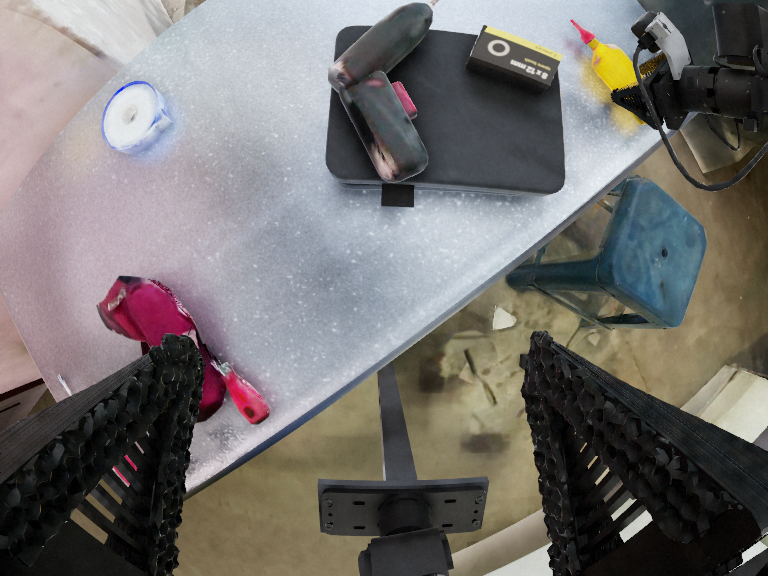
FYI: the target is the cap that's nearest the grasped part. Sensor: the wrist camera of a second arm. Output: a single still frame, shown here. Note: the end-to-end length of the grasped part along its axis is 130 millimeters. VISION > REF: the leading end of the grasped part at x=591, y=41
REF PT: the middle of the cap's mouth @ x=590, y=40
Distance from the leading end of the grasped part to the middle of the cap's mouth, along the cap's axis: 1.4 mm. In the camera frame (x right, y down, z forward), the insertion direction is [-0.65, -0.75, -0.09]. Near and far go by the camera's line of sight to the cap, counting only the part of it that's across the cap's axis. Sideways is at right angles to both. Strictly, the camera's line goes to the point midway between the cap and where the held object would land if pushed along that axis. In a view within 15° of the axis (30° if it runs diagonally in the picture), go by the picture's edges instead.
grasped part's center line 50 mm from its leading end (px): x=616, y=69
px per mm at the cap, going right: 0.7
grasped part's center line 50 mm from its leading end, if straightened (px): x=615, y=70
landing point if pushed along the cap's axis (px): x=590, y=40
